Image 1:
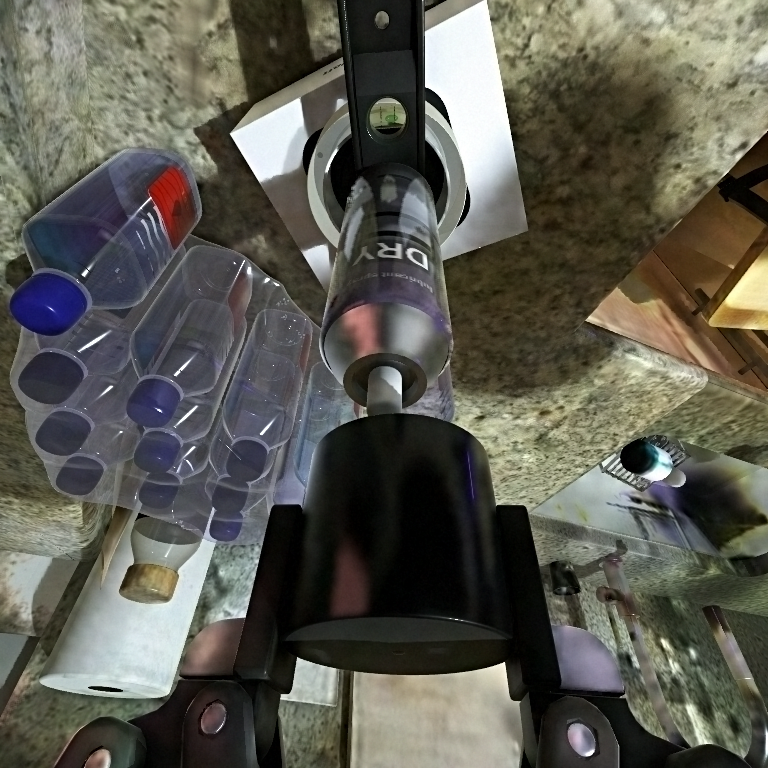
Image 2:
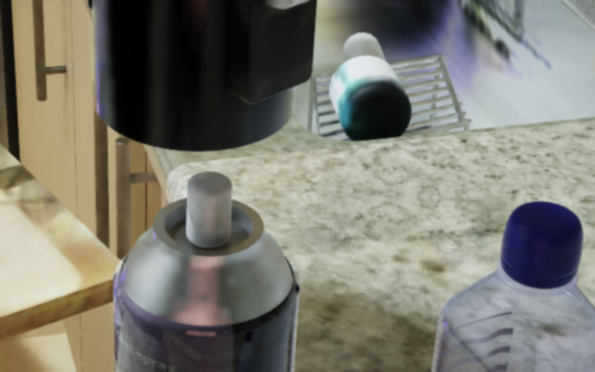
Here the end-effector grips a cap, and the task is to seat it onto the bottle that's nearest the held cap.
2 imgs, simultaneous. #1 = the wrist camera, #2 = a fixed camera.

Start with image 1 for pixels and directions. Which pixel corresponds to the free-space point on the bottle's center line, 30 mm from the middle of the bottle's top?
(382, 495)
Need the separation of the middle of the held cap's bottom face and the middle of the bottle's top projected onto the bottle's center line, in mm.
22.2 mm
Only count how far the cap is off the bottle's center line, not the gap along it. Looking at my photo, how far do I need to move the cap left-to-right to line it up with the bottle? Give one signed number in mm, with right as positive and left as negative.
-4.9 mm
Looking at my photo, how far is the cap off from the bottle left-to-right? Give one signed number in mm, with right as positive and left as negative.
+4.9 mm
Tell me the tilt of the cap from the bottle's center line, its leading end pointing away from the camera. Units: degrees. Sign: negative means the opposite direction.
1
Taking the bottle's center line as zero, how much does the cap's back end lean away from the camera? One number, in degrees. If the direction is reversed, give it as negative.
-1
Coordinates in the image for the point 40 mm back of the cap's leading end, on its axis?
(398, 619)
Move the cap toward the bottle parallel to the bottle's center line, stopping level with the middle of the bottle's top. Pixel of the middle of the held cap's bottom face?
(399, 411)
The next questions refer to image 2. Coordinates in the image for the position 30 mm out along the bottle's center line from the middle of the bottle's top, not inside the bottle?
(212, 79)
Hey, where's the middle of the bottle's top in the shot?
(209, 180)
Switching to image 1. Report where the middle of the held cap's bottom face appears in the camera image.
(399, 469)
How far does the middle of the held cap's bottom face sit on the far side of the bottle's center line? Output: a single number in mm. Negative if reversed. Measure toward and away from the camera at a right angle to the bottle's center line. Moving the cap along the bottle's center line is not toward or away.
-1.6
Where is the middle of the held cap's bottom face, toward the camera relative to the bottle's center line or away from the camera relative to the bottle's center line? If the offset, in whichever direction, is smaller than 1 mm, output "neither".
Toward
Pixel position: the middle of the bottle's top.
(384, 414)
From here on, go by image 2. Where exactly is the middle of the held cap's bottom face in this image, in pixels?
(195, 101)
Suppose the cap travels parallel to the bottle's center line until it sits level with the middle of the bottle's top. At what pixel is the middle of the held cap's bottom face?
(193, 174)
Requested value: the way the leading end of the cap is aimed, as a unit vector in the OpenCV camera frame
[-0.05, 0.85, 0.53]
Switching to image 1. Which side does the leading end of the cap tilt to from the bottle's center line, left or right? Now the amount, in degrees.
0°
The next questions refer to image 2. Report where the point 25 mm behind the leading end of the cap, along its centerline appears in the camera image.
(196, 12)
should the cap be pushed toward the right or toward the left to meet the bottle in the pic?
toward the right
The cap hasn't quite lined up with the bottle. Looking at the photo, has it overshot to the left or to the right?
It has overshot to the left.
